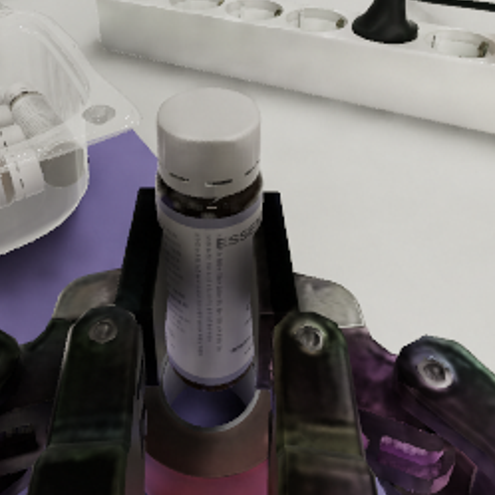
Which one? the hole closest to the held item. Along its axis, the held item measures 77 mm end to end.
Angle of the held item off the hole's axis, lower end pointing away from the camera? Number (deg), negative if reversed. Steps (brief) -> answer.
If it were straight, the held item would be seen about 34° from end-on
It's seen about 34° from end-on
Its top leans 34 - 34 = 0°
Answer: 0
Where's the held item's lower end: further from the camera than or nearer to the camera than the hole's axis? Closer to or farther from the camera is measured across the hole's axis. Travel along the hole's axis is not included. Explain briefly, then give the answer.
Lower end at (210, 351), hole at (209, 378)
Gap along the axis ≈ 14.5 mm
Pushed straight in, it lands at (210, 383)
Its miss has a component of 5.8 px nearer to the camera
Scale that way ≈ 3.38 px/mm
Offset = 5.8 / 3.38 = 1.7 mm
Answer: Nearer
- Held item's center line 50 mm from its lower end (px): (209, 212)
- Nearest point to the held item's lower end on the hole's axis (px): (210, 346)
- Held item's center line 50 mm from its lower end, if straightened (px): (212, 212)
